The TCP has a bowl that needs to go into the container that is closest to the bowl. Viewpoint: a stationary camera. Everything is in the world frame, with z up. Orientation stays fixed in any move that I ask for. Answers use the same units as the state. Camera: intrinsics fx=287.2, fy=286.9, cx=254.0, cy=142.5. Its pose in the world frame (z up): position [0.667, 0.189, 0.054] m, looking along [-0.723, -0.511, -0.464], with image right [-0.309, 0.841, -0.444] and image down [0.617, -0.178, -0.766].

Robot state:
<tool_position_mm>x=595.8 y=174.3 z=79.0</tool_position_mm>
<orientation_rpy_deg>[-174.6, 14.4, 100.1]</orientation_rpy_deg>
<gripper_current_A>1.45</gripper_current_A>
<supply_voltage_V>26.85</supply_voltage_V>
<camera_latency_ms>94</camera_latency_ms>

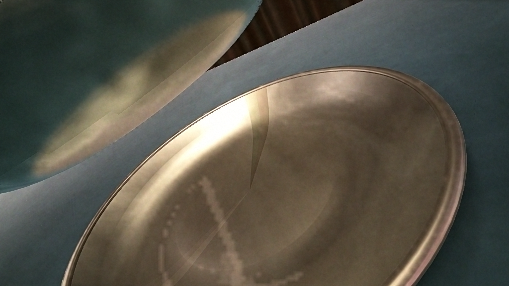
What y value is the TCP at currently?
174.3

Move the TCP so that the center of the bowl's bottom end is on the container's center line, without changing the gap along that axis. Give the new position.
x=592.2 y=183.2 z=79.0
